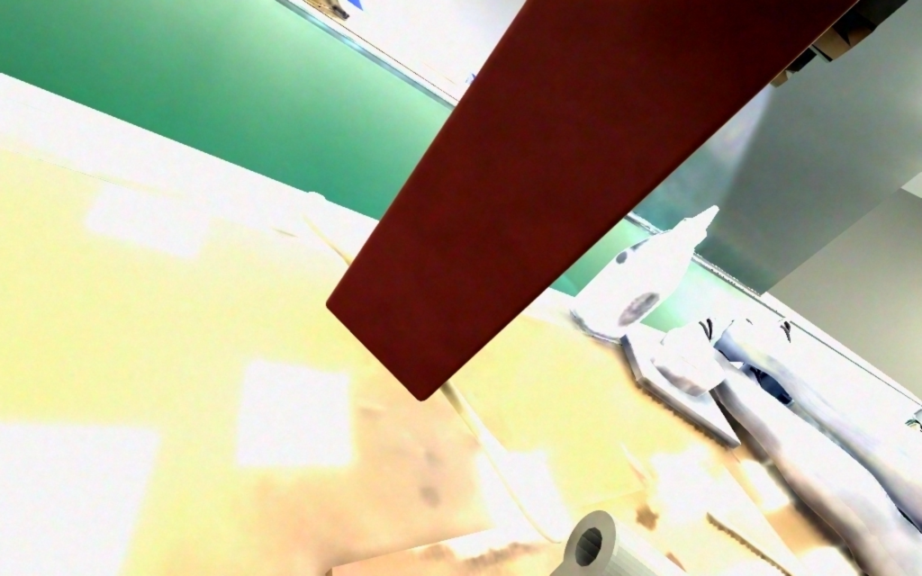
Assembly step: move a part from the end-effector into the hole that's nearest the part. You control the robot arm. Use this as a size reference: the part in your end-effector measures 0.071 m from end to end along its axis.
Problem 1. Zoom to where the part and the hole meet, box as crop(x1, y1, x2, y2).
crop(360, 326, 610, 576)
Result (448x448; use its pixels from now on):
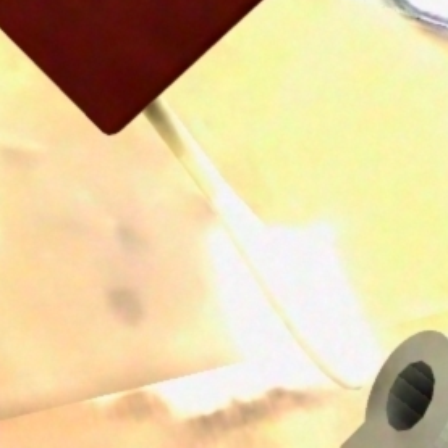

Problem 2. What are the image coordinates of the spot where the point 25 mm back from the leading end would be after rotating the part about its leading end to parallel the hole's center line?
x=146, y=220

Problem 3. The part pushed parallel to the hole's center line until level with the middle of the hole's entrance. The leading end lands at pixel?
x=388, y=406

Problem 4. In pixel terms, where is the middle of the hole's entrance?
x=409, y=395

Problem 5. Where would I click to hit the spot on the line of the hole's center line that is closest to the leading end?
x=381, y=373

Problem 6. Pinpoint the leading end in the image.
x=360, y=385

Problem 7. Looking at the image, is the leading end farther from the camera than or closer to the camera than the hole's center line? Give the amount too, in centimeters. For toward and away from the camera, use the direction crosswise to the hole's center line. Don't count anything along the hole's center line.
Farther, 0.21 cm

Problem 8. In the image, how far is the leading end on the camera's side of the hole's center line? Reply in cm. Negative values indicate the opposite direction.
-0.21
